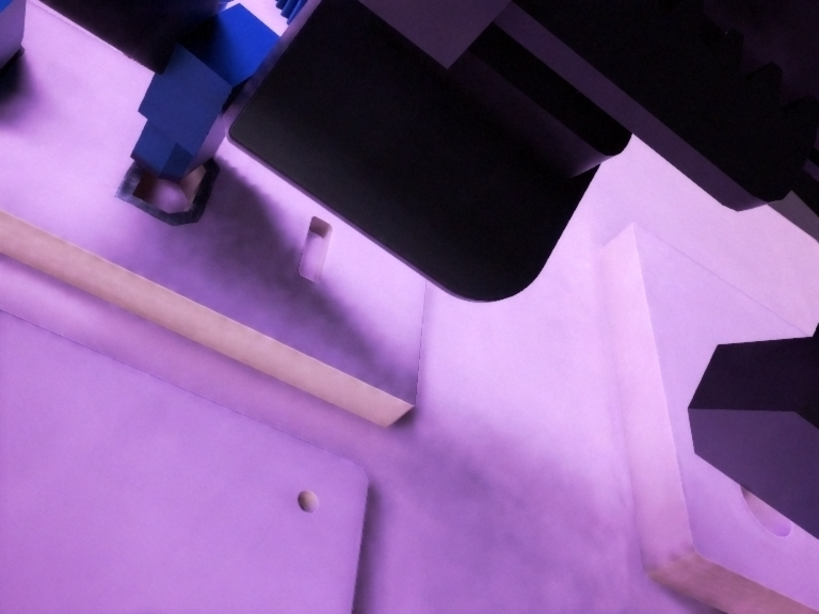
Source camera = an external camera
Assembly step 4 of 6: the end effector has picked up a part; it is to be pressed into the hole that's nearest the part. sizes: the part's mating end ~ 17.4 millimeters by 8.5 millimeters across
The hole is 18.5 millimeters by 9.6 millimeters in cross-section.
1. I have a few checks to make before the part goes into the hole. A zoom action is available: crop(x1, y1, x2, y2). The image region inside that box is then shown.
crop(70, 0, 320, 250)
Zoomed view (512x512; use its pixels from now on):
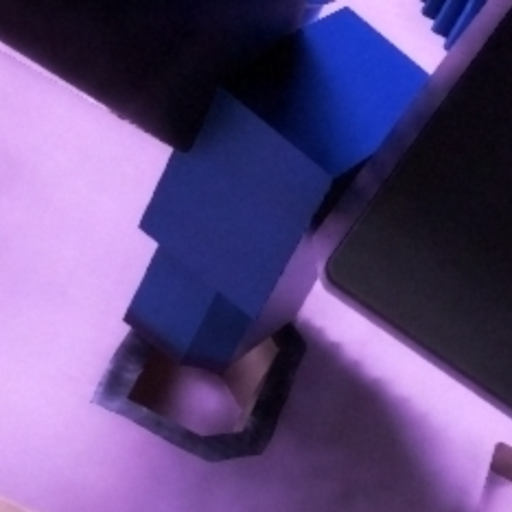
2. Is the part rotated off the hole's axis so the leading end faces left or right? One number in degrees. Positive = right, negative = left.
1
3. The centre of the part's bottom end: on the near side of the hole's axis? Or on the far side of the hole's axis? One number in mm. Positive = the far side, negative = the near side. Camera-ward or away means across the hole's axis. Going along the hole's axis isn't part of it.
3.1
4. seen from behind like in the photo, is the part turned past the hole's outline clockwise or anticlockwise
clockwise
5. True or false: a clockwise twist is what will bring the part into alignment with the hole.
False
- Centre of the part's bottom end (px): (221, 311)
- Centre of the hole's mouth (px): (212, 360)
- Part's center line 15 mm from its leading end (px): (288, 185)
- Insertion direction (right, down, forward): [-0.55, 0.55, 0.62]
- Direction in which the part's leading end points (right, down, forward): [-0.55, 0.56, 0.62]
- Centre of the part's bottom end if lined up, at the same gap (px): (223, 340)
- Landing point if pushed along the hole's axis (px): (210, 332)
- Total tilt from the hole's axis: 1°
